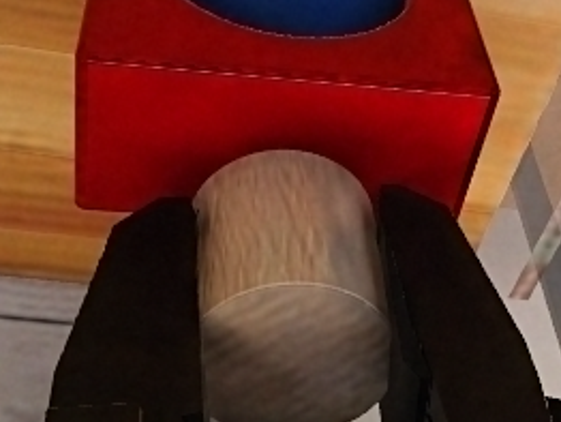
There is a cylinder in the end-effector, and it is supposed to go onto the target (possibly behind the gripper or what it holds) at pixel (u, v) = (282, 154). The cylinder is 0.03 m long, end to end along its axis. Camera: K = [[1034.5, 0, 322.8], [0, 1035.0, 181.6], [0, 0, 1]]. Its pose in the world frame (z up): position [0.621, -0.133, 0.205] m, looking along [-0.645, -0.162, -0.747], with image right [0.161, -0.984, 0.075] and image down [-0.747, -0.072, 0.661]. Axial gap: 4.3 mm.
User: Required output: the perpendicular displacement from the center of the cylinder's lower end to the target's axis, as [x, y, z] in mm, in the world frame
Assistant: [10.2, 0.9, 0.0]

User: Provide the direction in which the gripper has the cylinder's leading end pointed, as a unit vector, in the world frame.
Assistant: [-0.09, -0.01, -1.00]

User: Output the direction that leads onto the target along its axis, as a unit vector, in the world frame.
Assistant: [0.00, 0.00, -1.00]

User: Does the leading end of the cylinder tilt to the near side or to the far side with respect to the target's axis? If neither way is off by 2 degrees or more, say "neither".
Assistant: Far side

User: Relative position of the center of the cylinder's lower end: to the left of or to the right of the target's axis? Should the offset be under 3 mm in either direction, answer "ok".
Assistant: ok

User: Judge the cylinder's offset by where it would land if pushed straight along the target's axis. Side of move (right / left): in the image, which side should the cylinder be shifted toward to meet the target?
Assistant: Right

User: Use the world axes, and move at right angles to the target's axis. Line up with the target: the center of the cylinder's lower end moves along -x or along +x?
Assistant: +x

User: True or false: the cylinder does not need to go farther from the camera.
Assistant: True

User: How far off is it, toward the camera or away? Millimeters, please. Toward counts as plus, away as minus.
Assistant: -10.2 mm
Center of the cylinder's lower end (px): (280, 224)
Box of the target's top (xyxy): [73, 53, 504, 238]
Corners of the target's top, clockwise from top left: (74, 53), (504, 92), (455, 238), (73, 213)
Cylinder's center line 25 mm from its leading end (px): (289, 342)
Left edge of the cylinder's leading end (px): (187, 231)
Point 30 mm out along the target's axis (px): (293, 307)
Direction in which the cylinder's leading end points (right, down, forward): [-0.08, -0.59, 0.81]
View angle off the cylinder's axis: 38 degrees
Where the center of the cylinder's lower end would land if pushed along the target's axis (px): (279, 205)
